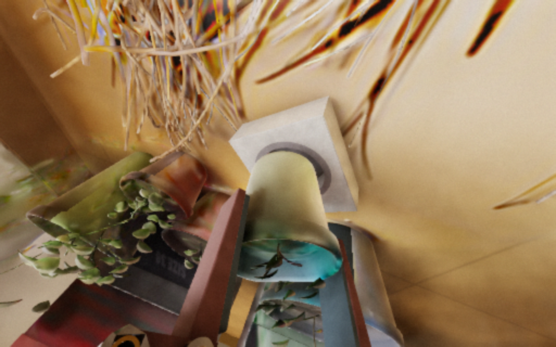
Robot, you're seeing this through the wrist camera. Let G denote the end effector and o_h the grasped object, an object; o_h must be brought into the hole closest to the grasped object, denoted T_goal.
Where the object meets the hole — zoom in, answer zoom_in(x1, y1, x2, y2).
zoom_in(70, 47, 370, 347)
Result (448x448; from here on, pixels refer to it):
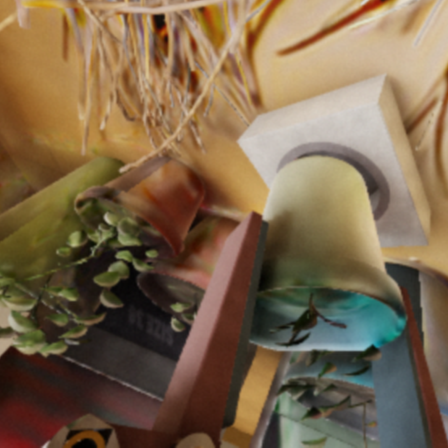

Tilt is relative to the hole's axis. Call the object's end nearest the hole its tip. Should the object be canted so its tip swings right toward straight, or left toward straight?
Right

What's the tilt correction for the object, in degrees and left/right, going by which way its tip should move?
14.8° right

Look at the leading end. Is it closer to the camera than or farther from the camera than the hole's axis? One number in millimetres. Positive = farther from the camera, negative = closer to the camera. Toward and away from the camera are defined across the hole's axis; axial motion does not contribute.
-10.5

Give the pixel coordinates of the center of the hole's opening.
x=330, y=190

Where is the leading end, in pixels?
x=318, y=189

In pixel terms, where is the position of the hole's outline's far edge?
x=318, y=218

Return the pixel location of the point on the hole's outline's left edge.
x=285, y=172

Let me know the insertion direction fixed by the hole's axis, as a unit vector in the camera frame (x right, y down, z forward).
[0.30, -0.67, 0.68]

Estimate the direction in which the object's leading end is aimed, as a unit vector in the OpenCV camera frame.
[0.04, -0.71, 0.70]

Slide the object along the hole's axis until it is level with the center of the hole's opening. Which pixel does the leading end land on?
x=325, y=174
